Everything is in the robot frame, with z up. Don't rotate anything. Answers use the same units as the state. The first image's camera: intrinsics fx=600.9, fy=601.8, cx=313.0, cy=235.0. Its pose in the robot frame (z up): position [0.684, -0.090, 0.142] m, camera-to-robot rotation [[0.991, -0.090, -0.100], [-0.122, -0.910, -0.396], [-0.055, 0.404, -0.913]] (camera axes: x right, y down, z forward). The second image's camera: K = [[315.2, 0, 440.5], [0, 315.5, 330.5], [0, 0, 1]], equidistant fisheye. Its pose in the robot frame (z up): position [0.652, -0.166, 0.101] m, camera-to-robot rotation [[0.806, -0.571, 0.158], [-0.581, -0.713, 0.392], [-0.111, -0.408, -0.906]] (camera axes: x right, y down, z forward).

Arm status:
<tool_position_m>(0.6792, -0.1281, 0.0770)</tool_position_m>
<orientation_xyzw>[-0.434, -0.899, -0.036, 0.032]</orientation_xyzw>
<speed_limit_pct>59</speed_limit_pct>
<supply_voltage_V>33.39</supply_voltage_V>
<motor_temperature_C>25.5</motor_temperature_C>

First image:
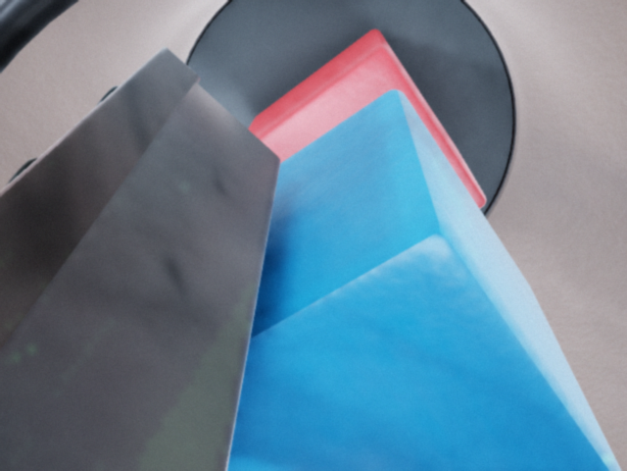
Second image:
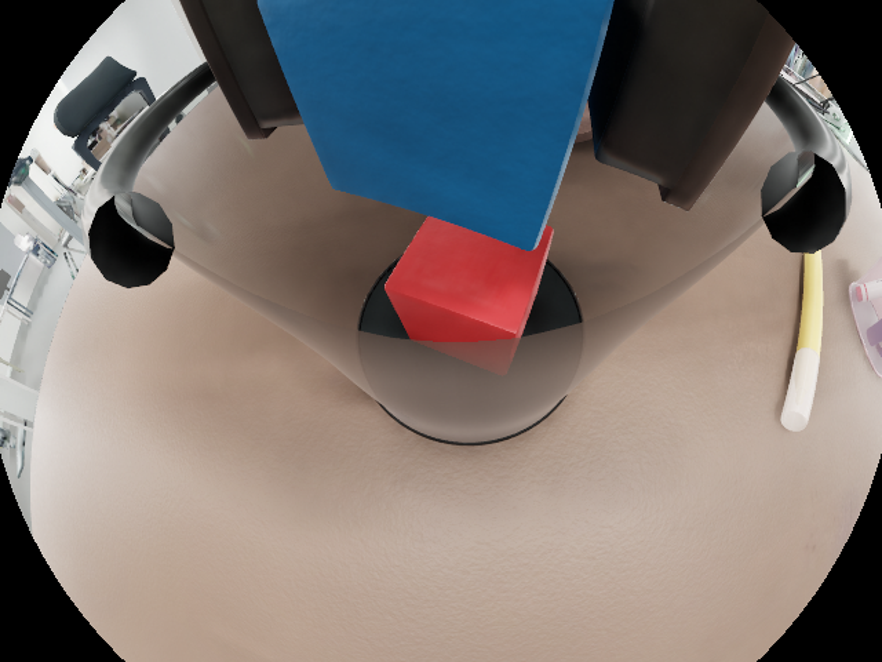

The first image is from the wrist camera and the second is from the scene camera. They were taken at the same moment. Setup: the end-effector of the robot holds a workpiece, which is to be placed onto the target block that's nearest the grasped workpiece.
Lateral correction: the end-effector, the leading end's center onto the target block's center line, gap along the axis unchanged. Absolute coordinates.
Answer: (0.6799, -0.1278, 0.0770)
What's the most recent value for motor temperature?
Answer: 25.5 C
